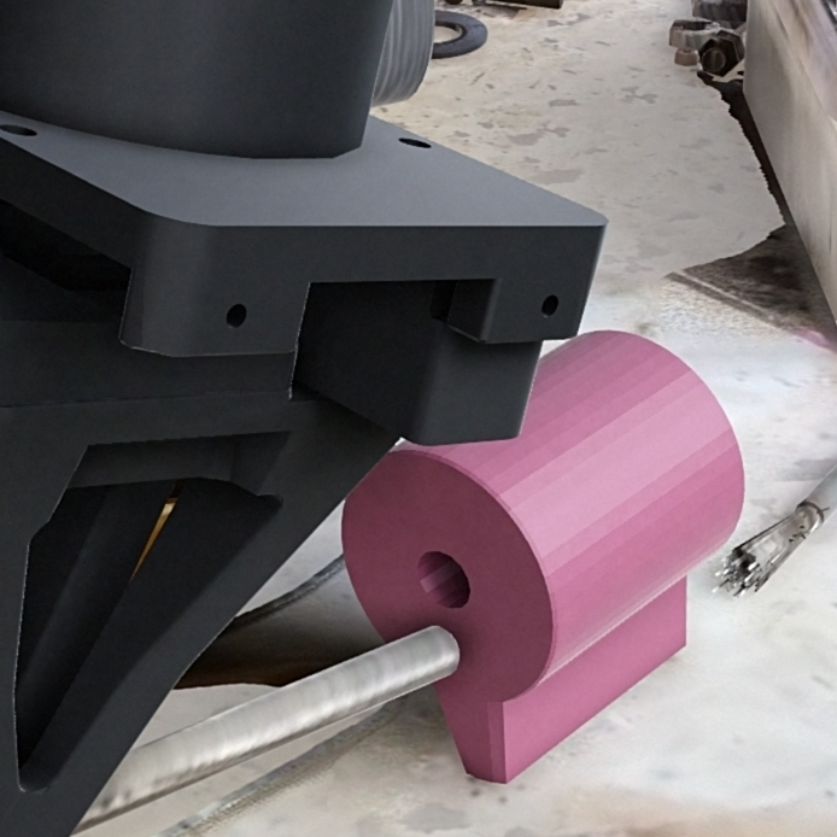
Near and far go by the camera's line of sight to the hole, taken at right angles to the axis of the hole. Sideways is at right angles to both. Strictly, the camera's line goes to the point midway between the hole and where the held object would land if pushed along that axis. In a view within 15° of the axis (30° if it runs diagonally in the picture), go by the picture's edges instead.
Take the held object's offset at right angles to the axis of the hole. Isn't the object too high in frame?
No

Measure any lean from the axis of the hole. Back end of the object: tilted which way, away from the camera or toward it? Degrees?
Away from the camera, 2°

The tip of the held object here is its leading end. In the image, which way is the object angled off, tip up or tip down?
Tip down
